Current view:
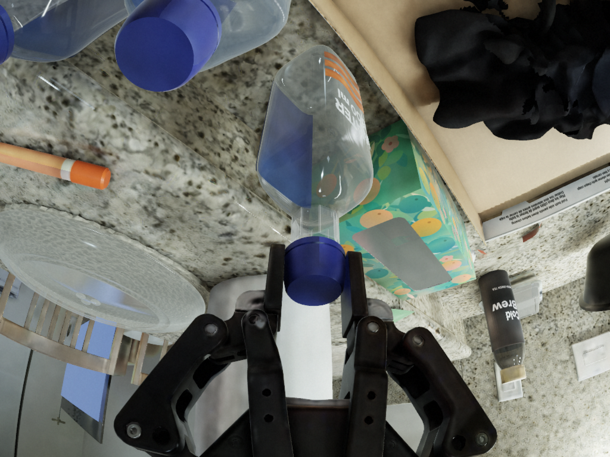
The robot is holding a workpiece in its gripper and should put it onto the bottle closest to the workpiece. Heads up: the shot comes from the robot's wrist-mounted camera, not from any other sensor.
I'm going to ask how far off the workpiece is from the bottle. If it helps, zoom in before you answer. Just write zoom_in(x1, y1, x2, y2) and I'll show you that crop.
zoom_in(250, 220, 380, 350)
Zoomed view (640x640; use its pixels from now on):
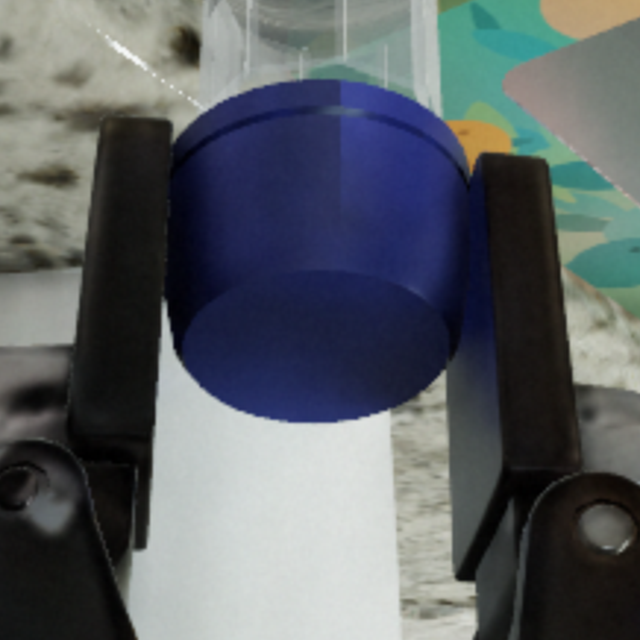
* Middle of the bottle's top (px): (320, 125)
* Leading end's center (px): (315, 181)
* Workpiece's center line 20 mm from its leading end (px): (317, 339)
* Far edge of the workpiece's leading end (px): (315, 277)
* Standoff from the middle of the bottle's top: 7 mm
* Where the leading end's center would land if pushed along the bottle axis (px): (315, 124)

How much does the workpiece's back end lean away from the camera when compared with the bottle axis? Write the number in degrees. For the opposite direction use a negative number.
-12

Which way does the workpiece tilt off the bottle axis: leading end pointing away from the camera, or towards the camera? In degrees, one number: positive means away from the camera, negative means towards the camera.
12
